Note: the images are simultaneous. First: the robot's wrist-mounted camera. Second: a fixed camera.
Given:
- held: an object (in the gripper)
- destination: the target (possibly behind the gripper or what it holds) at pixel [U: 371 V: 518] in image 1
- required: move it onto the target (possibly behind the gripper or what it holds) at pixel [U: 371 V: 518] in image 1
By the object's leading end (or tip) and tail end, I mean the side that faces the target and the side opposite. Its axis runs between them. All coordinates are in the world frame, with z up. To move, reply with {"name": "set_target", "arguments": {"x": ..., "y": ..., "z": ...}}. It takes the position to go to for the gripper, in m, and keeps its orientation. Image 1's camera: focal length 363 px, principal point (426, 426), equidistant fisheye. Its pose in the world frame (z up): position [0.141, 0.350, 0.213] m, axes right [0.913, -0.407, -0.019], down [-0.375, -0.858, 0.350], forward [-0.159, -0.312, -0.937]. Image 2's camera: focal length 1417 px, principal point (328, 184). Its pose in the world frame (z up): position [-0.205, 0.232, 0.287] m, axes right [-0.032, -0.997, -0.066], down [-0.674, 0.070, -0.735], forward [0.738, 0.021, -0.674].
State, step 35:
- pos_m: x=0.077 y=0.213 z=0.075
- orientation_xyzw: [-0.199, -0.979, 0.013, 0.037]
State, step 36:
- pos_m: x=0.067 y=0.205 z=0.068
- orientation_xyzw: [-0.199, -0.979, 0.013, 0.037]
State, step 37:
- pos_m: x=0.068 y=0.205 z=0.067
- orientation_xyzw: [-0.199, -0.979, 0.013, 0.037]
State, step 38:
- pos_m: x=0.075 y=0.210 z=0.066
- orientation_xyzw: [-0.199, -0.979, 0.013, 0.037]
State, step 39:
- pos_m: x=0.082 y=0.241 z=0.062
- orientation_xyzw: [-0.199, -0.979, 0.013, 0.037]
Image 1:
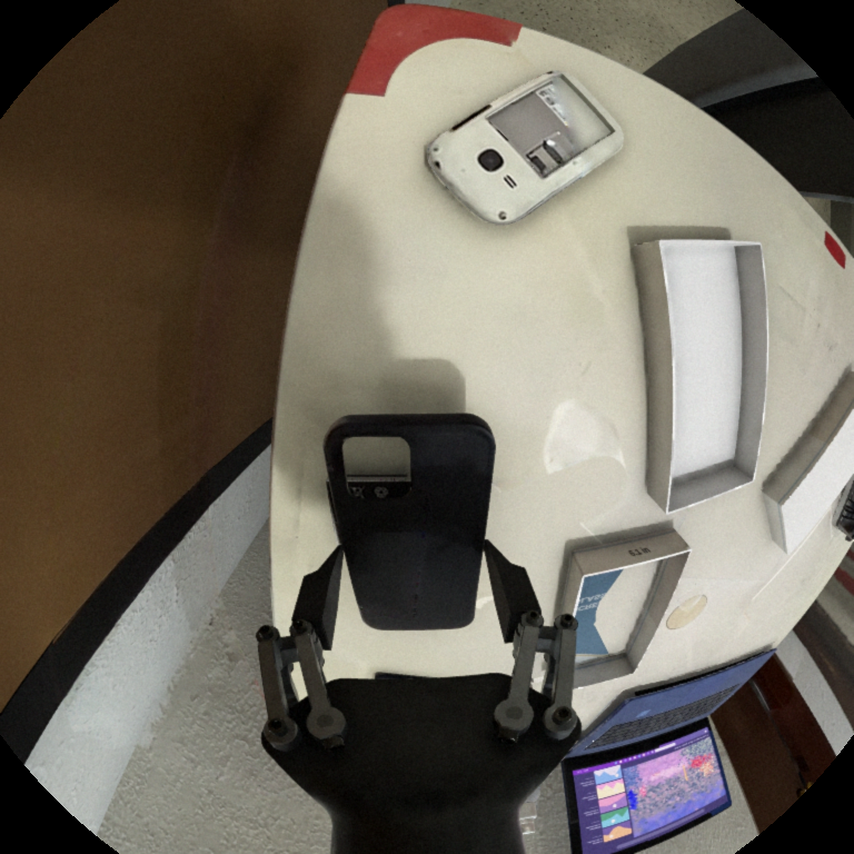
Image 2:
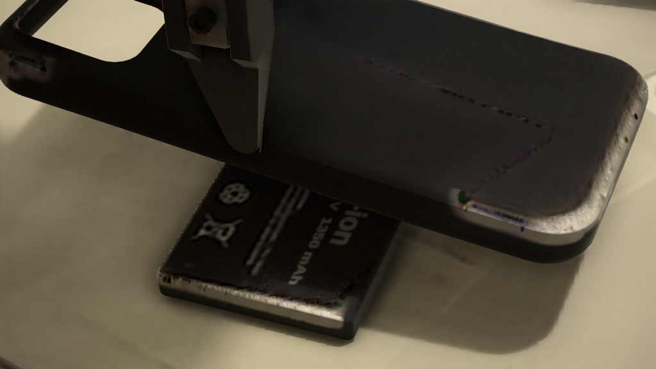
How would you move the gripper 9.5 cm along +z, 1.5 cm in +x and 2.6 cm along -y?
{"name": "set_target", "arguments": {"x": 0.097, "y": 0.215, "z": 0.157}}
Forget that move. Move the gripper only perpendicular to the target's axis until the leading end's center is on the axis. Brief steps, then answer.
Now at x=0.082 y=0.241 z=0.062
Move by x=-0.025 y=0.010 z=0.000
x: 0.082 - 0.025 = 0.057
y: 0.241 + 0.010 = 0.251
z: 0.062 + 0.000 = 0.062
Answer: {"name": "set_target", "arguments": {"x": 0.057, "y": 0.251, "z": 0.062}}
